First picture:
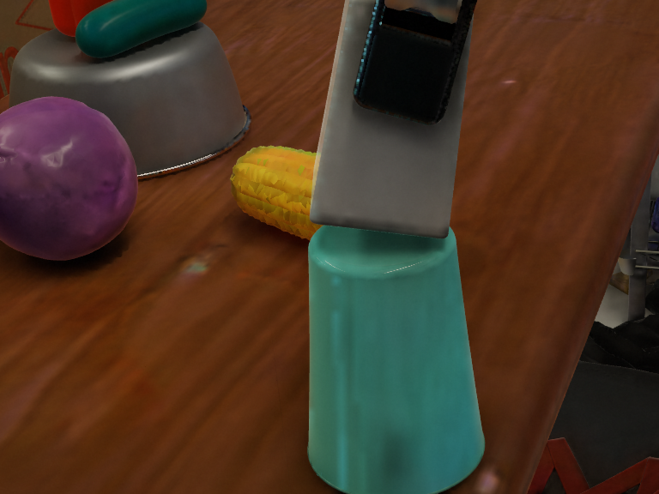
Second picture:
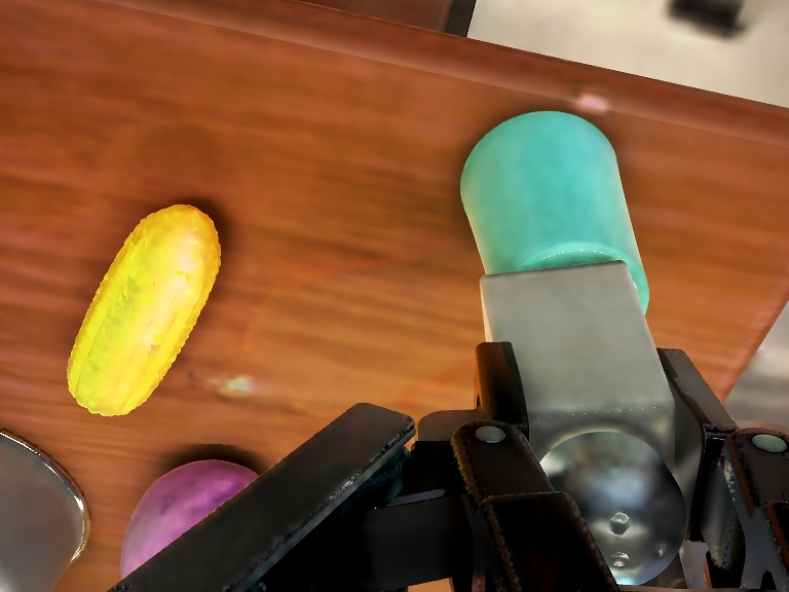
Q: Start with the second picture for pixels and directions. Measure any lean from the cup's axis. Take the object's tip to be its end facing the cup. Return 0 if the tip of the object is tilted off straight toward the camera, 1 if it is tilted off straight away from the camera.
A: 1
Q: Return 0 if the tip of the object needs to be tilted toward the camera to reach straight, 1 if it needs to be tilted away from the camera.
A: 0
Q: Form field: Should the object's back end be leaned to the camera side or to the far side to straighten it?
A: The back end should be leaned 12° to the far side.
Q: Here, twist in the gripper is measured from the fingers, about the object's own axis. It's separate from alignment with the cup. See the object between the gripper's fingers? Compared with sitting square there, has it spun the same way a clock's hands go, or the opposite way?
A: It has spun the opposite way to a clock's hands, by 8°.
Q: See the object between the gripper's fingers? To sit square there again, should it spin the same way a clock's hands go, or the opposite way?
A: It should spin the same way as a clock's hands, by 8°.
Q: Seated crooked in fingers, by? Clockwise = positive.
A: -8°
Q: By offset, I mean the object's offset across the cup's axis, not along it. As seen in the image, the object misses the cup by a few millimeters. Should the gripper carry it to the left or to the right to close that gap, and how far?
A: To the right, 5.6 mm
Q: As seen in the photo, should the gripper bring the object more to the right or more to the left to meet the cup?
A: It should bring it more to the right.
